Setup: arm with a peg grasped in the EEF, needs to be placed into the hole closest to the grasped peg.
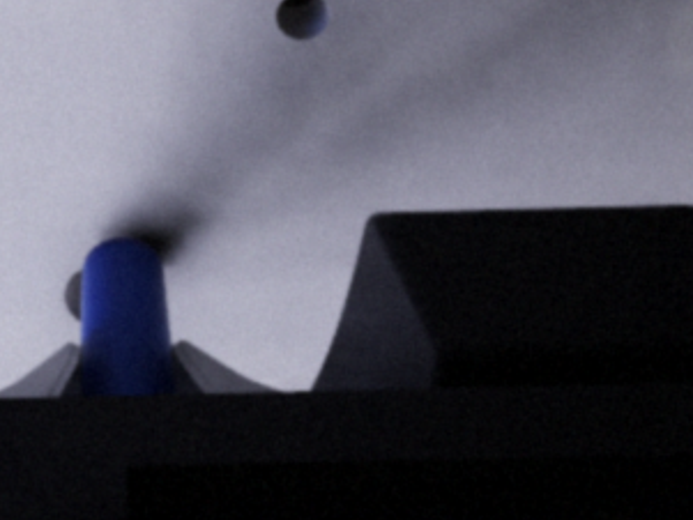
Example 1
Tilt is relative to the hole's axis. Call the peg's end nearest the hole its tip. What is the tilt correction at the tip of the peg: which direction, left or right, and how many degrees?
Right, 5°

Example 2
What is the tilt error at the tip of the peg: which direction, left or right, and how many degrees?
Left, 5°

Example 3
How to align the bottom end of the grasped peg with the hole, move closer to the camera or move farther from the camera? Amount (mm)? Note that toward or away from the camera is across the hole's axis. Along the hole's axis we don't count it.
11 mm farther

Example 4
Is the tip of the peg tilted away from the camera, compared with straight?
Yes
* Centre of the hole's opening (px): (105, 298)
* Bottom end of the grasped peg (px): (122, 269)
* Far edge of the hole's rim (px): (102, 330)
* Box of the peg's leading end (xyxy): [82, 235, 163, 303]
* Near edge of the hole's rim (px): (109, 265)
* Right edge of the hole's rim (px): (147, 303)
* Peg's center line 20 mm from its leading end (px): (125, 343)
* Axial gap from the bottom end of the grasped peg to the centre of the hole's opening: 4 mm
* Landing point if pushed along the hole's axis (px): (123, 256)
